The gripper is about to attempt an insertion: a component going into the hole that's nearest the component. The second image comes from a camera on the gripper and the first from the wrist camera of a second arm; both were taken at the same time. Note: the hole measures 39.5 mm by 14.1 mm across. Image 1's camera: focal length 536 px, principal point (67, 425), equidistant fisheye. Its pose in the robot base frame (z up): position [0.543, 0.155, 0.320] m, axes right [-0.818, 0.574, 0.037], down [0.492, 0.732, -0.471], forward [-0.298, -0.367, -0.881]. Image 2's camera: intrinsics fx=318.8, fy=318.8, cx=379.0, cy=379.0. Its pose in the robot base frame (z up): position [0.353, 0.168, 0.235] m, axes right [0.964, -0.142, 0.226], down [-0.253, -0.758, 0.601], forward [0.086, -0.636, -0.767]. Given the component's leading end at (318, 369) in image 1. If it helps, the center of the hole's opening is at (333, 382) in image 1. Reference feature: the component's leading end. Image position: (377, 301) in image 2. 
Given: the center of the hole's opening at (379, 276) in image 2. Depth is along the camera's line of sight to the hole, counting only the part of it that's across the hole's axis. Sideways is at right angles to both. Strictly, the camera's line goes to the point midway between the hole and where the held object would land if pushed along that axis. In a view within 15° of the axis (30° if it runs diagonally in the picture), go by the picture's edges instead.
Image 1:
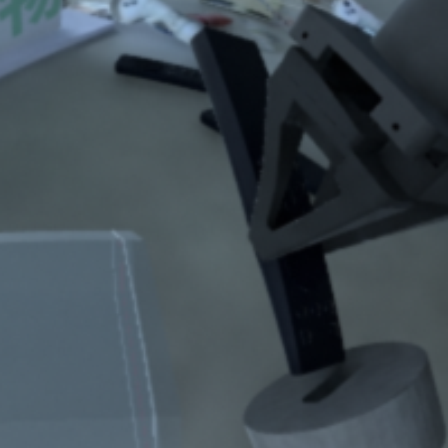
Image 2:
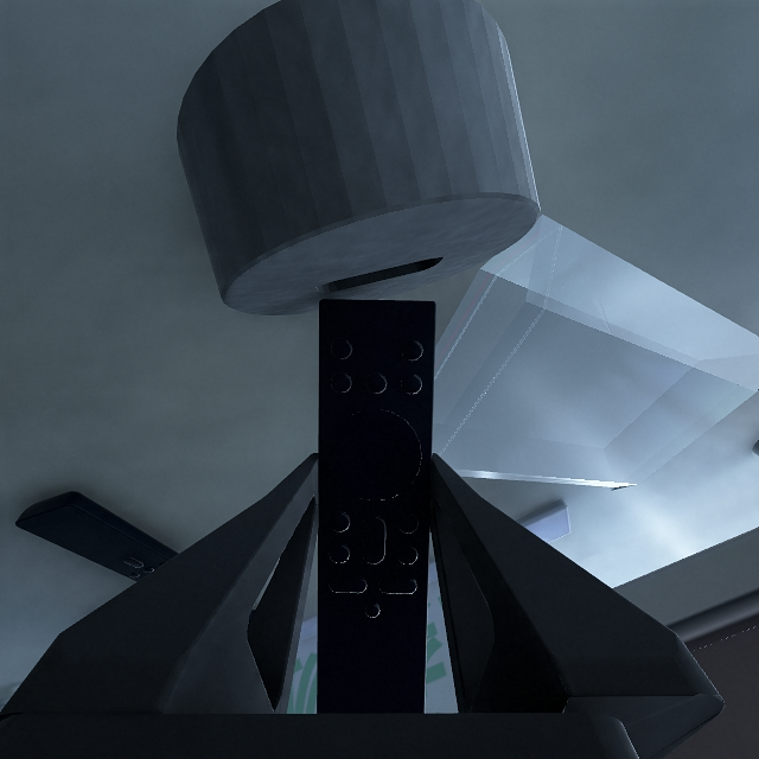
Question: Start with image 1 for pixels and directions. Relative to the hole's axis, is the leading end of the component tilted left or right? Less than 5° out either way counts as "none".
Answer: Left
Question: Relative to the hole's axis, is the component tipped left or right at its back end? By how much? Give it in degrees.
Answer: Right, 10°
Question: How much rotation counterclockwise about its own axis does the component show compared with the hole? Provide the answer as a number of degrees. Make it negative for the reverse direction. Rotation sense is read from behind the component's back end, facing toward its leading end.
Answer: 6
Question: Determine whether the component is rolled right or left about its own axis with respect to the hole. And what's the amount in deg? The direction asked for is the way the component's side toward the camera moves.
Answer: Right, 6°
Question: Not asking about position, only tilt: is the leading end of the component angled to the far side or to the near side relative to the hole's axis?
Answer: Near side
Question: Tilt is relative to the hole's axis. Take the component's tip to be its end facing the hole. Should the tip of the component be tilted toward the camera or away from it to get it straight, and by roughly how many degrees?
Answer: Away from the camera, 12°
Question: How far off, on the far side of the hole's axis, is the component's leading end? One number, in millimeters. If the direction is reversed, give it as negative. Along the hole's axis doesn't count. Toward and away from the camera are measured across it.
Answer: 6.3
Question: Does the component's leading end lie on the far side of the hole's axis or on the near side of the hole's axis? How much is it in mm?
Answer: Far side, 6.3 mm
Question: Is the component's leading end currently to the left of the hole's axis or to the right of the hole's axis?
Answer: Left
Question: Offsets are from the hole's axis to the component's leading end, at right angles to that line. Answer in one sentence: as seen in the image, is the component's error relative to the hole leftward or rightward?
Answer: Its error is leftward.
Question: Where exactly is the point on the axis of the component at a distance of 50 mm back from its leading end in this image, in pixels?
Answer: (295, 262)
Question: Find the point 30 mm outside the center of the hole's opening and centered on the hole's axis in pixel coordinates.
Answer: (310, 321)
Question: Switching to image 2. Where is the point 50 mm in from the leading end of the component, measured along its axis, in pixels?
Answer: (375, 447)
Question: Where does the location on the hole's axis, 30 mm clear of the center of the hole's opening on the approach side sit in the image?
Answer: (402, 369)
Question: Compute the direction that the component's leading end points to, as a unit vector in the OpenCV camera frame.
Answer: [0.02, -1.00, -0.08]
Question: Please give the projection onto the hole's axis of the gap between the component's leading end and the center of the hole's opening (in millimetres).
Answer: 6.4 mm
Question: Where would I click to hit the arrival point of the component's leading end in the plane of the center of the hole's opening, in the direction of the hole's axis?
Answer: (373, 282)
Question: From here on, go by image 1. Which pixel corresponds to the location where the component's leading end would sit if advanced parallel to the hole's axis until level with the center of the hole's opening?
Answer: (322, 381)
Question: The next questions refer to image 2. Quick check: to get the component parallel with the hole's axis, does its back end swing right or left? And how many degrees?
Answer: Right, 15°
